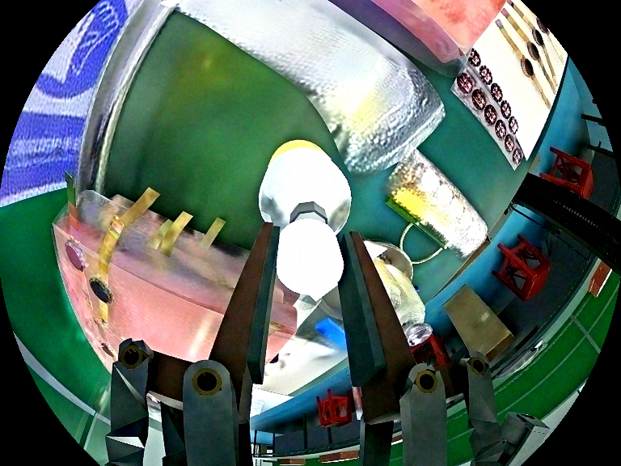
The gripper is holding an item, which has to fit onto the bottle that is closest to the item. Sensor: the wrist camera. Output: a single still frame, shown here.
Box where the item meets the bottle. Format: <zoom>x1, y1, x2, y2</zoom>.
<zoom>240, 170, 360, 290</zoom>
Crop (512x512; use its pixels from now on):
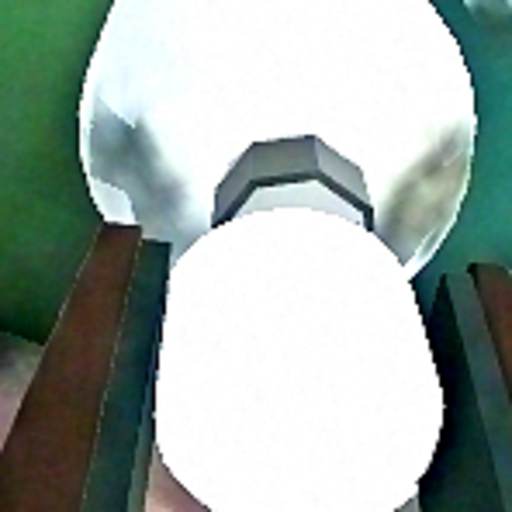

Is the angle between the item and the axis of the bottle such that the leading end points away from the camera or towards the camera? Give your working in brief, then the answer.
Leading end at (288, 321)
10 mm back along its center line: (290, 379)
If it were straight, that would be at (291, 371)
The difference has a component of 7.7 px away from the camera
At about 8.25 px/mm, that's 7.7 / 8.25 = 0.9 mm
Its tail end leans asin(0.9 / 10) = 5° that way, so its leading end points towards the camera
=> towards

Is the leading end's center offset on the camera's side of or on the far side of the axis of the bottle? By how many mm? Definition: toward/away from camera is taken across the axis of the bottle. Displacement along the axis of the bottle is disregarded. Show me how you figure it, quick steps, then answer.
Leading end at (288, 321), bottle at (295, 249)
Gap along the axis ≈ 24.8 mm
Pushed straight on, it lands at (282, 227)
Its miss has a component of 22.7 px towards the camera
Scale that way ≈ 6.73 px/mm
Offset = 22.7 / 6.73 = 3.4 mm
=> 3.4 mm to the camera's side
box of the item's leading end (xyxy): [161, 209, 413, 416]
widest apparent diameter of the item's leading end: 253 px
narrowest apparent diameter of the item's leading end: 206 px
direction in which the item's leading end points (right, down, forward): [-0.04, -0.54, 0.84]
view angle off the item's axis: 36°
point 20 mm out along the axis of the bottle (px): (301, 324)
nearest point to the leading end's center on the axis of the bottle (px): (303, 346)
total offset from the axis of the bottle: 3.7 mm
